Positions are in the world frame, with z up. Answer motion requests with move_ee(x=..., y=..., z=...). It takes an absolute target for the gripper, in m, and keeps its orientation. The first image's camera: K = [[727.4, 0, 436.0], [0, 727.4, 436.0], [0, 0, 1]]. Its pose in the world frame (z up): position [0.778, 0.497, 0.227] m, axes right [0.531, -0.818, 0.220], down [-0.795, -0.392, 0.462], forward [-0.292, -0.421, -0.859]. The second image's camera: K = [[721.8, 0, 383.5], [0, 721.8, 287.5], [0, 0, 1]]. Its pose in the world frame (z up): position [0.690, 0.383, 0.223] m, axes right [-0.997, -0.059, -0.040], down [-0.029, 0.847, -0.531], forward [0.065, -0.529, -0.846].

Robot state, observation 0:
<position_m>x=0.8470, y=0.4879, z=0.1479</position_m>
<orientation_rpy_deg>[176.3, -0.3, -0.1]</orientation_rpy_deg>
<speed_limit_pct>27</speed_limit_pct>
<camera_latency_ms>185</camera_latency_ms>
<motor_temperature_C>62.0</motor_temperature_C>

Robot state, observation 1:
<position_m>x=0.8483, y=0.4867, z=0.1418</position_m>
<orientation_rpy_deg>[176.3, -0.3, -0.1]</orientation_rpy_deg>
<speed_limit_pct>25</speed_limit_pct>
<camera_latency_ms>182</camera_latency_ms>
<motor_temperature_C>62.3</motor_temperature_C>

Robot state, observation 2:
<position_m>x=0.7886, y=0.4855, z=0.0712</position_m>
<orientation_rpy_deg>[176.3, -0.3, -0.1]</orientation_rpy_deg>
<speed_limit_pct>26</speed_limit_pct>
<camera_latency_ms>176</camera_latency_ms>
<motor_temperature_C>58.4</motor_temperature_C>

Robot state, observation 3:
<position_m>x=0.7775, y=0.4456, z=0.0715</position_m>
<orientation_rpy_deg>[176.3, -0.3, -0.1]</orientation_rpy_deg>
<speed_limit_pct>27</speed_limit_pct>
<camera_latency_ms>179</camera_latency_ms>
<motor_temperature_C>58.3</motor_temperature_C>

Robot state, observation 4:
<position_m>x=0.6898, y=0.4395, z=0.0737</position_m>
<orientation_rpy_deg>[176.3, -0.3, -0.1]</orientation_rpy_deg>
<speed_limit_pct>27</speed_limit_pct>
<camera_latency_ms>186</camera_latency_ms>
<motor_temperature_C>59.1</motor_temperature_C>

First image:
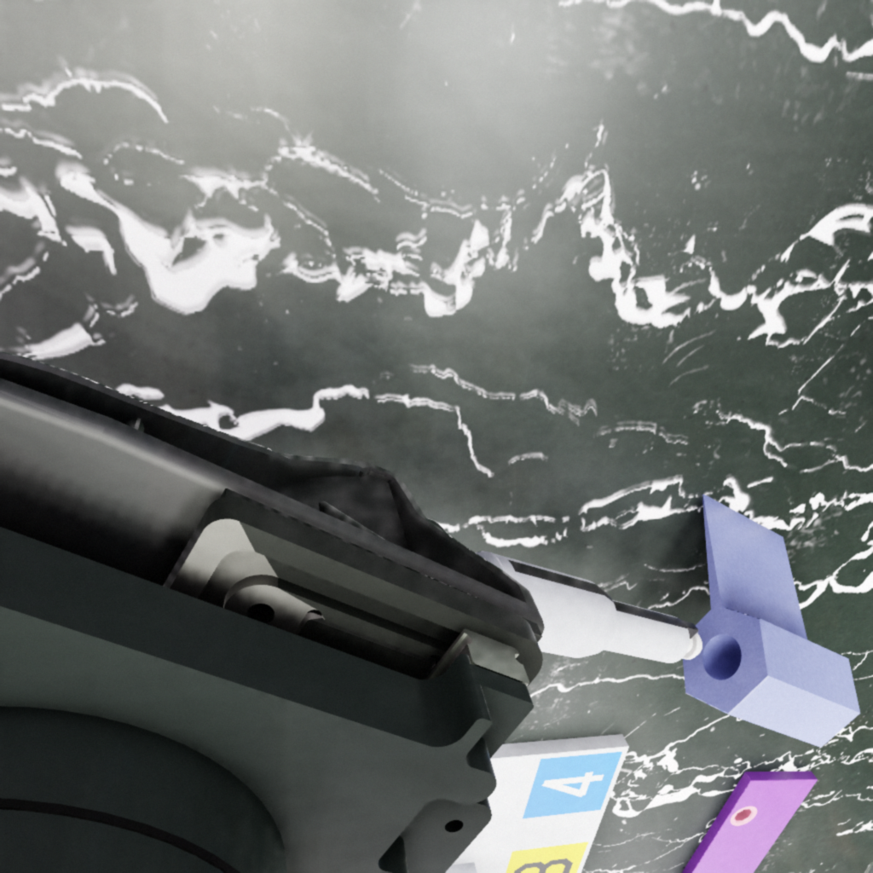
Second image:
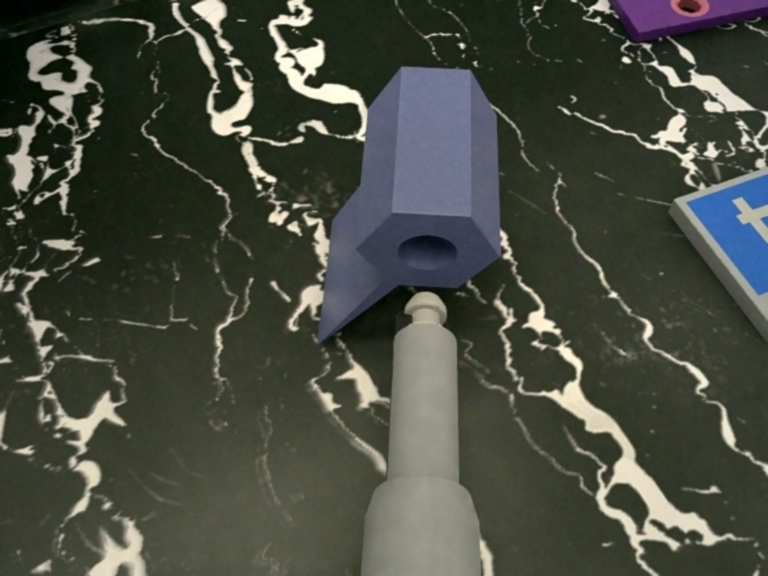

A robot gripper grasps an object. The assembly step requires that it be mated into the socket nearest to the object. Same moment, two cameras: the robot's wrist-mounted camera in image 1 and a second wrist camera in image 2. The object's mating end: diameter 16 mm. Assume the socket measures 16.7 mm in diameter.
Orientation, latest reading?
[176.3, -0.3, -0.1]
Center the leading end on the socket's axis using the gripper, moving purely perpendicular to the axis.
move_ee(x=0.6898, y=0.4395, z=0.0739)
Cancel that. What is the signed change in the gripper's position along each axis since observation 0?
x=-0.1572, y=-0.0484, z=-0.0742
